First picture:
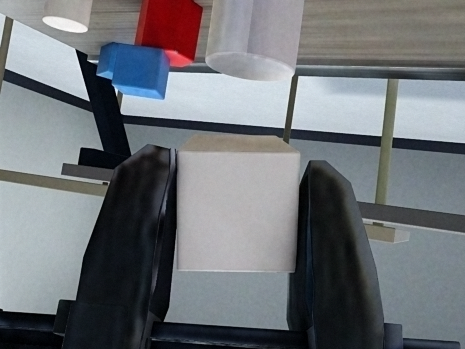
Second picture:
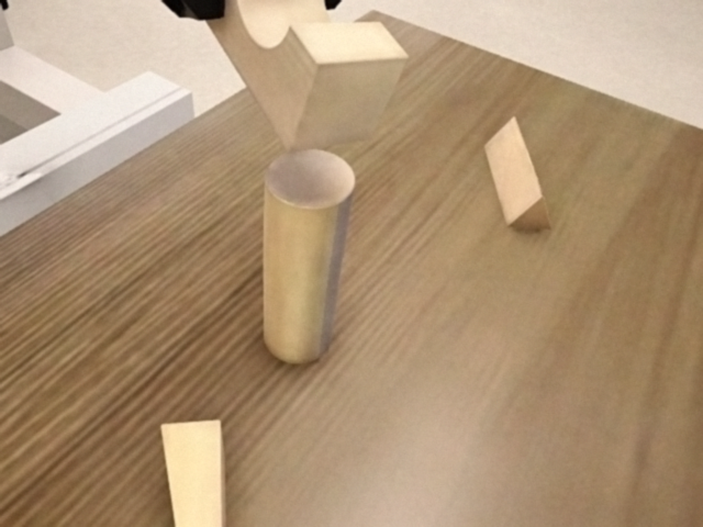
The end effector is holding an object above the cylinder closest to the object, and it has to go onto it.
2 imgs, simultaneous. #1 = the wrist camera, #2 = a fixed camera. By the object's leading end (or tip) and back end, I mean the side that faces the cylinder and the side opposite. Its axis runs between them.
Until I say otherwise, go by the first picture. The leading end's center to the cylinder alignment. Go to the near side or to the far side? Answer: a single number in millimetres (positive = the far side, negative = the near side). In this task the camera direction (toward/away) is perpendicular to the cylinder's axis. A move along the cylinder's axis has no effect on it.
17.8
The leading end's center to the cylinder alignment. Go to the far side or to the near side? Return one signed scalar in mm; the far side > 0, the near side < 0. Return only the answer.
17.8
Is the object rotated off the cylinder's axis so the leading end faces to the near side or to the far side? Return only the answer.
Near side
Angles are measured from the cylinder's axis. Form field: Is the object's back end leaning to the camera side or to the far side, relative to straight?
The back end leans 11.6° to the far side.
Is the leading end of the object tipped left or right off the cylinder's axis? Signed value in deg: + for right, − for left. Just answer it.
-7.4
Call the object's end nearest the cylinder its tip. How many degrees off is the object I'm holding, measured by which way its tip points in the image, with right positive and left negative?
-7.4°
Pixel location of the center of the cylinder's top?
(249, 70)
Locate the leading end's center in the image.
(236, 141)
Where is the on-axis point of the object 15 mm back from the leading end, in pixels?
(235, 192)
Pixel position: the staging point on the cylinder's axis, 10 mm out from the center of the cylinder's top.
(244, 99)
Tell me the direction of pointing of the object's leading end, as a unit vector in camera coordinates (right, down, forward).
[0.02, -0.99, -0.14]
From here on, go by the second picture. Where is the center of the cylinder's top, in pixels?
(310, 175)
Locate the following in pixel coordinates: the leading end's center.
(284, 75)
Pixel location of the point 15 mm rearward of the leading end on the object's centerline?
(296, 32)
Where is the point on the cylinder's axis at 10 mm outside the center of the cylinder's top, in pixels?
(312, 150)
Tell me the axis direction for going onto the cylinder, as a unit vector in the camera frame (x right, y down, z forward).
[-0.11, 0.67, 0.73]
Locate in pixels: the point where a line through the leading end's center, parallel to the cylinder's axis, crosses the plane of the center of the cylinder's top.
(282, 145)
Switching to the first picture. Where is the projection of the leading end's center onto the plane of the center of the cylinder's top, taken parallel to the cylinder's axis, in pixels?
(249, 53)
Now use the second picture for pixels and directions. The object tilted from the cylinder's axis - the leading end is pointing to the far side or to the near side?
Far side
